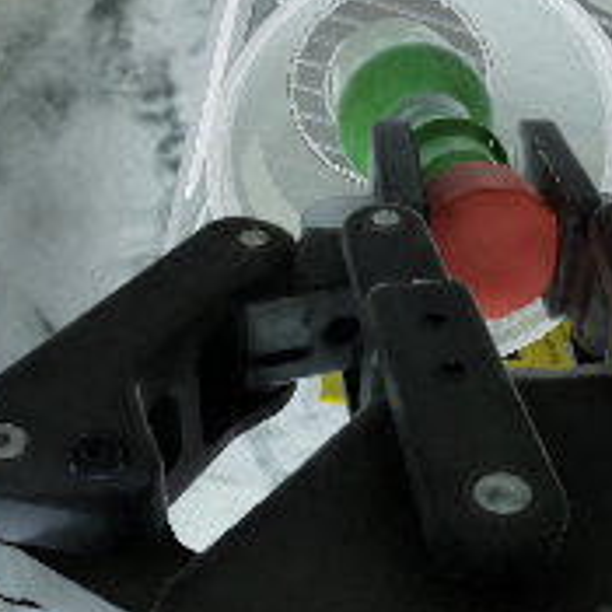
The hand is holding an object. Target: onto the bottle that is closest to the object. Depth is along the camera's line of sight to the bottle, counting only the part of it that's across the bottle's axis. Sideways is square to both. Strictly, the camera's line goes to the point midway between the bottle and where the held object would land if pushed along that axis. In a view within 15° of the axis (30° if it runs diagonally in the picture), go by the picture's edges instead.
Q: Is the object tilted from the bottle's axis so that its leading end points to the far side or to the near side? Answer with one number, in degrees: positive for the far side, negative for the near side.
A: -3

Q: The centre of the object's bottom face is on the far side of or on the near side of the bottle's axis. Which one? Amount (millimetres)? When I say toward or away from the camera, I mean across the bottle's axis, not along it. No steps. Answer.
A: 5.1 mm to the near side
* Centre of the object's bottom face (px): x=475, y=225
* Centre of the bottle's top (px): x=460, y=197
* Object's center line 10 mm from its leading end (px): x=486, y=246
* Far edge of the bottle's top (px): x=481, y=237
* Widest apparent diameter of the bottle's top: 98 px
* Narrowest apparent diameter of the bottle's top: 91 px
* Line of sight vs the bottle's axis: 19°
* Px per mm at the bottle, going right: 4.8
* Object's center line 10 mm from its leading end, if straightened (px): x=485, y=244
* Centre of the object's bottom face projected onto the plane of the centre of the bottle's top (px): x=449, y=177
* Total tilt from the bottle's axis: 3°
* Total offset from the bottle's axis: 5.1 mm
